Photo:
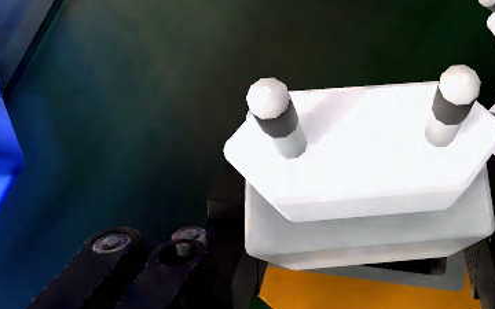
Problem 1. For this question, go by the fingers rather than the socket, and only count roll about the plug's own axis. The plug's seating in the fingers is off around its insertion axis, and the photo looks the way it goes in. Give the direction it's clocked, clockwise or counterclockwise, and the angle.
counterclockwise, 6°
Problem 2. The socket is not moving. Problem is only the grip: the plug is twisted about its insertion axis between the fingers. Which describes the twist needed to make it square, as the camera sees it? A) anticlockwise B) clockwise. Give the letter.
B
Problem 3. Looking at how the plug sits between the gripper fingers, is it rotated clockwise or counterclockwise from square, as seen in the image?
Counterclockwise
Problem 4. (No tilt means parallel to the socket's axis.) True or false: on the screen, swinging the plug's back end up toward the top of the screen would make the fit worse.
False
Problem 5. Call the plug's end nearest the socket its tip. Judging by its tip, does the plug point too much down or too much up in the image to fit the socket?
up
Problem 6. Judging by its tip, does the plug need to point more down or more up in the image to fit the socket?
down
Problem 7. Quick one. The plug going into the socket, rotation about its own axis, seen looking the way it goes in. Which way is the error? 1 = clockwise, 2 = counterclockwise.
2
